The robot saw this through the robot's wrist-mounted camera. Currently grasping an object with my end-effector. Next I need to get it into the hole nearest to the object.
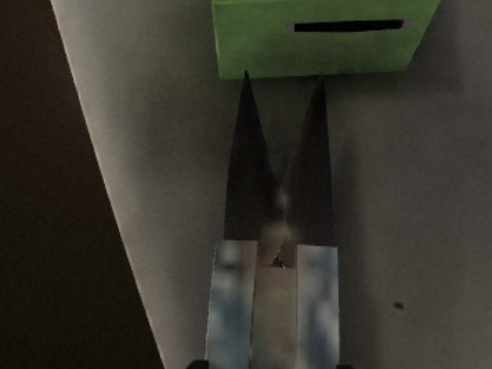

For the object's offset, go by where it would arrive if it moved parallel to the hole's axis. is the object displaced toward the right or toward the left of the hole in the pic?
toward the left
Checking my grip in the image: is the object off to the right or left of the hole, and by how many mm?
Left, 14.5 mm
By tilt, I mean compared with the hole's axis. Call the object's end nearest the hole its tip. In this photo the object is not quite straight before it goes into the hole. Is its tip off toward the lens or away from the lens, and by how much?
Away from the lens, 7.5°
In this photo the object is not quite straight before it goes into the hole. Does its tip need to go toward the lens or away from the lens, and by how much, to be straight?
Toward the lens, 7.5°
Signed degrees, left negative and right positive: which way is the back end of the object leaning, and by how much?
-4.9°
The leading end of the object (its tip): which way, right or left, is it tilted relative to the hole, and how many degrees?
Right, 4.9°
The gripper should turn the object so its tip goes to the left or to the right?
So the tip goes to the left.
